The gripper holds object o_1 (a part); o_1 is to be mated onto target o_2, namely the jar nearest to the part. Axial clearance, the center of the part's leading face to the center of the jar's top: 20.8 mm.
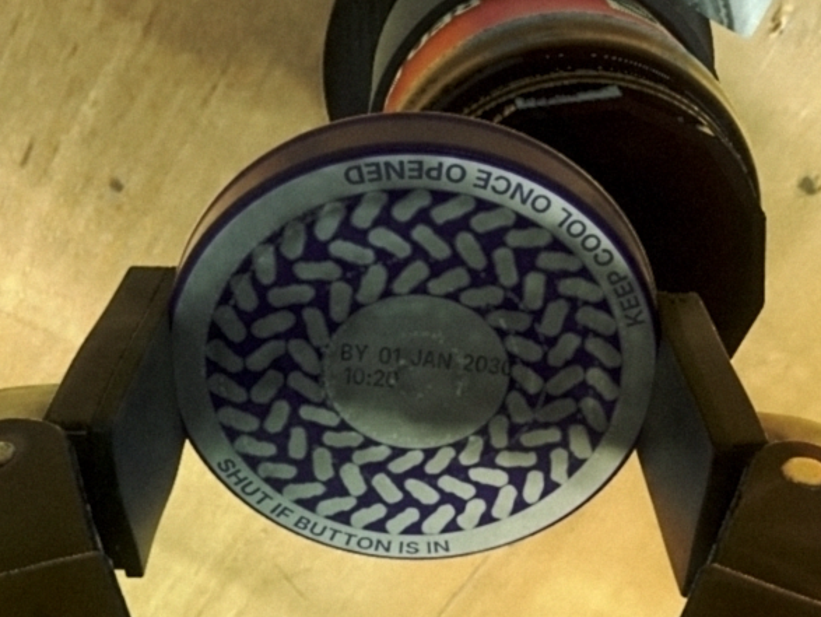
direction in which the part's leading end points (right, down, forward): [-0.05, -0.53, 0.84]
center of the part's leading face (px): (418,341)
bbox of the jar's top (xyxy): [396, 98, 766, 439]
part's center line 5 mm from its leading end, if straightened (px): (417,359)
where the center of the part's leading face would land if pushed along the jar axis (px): (420,279)

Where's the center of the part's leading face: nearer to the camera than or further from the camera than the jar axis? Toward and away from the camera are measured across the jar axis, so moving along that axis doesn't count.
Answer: nearer

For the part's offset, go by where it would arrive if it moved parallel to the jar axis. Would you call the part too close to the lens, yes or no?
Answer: Yes
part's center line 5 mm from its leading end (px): (417,361)

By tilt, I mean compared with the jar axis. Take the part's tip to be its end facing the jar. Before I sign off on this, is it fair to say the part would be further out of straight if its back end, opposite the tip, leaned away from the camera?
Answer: Yes

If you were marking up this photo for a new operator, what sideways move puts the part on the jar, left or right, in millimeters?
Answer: Right, 25.1 mm

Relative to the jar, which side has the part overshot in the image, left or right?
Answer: Left
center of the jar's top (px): (583,283)
